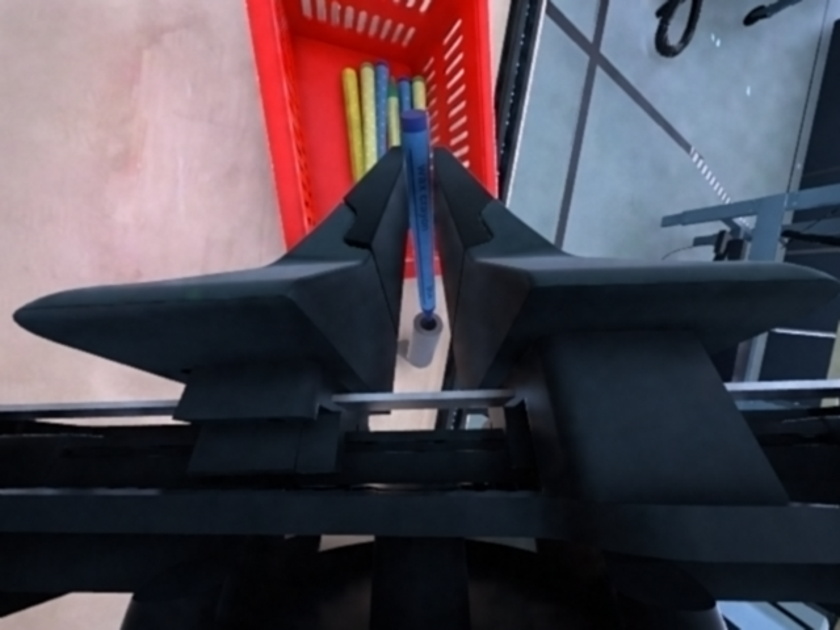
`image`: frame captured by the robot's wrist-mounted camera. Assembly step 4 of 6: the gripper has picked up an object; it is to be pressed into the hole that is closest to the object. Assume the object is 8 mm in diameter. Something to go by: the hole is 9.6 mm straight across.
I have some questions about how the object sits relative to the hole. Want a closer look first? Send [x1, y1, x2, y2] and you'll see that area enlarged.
[370, 230, 510, 370]
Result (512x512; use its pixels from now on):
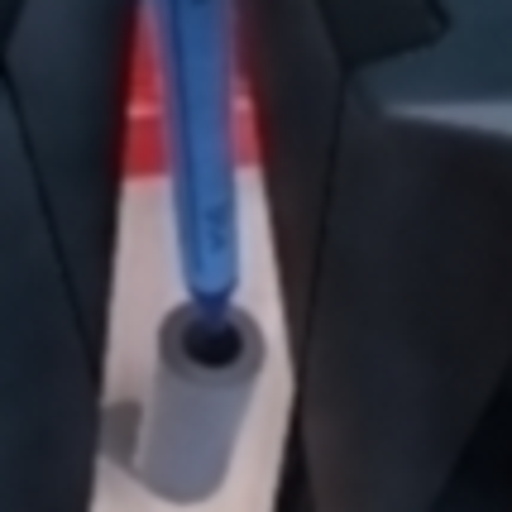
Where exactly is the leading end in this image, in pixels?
(215, 329)
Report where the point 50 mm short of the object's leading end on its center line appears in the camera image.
(194, 54)
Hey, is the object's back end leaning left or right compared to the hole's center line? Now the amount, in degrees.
left, 11°
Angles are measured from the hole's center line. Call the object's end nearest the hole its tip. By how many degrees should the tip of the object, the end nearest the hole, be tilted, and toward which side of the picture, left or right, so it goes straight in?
11° to the left
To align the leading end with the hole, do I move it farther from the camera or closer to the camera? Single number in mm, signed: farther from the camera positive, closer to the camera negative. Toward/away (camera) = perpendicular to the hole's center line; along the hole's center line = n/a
0
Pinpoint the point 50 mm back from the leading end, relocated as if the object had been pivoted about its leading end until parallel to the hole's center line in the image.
(282, 59)
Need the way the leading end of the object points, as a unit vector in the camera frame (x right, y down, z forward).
[0.07, 0.59, 0.80]
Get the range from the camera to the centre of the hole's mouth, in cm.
14.5 cm
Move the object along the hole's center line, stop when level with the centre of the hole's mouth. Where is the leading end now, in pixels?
(212, 339)
